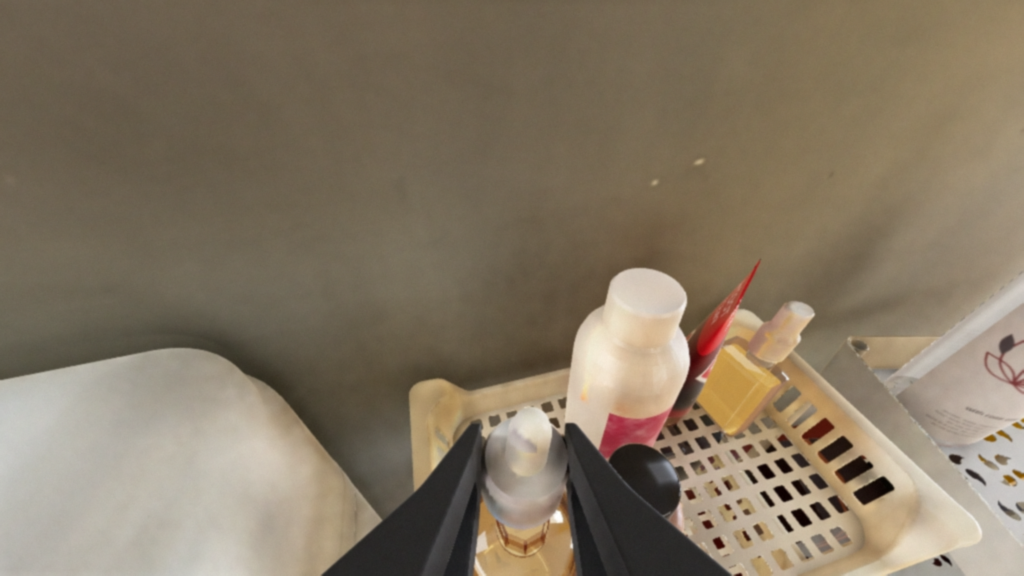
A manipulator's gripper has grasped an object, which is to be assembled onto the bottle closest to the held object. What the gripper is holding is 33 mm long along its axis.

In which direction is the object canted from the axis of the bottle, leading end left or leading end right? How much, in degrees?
0°
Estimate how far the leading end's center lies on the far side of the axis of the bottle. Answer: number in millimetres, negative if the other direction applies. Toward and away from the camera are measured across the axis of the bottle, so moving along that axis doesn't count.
-1.7
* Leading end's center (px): (522, 481)
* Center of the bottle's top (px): (522, 511)
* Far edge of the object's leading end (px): (521, 440)
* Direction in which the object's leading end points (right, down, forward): [0.02, 0.74, 0.67]
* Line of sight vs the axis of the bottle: 17°
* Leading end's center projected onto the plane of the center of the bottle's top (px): (522, 517)
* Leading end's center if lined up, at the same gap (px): (522, 475)
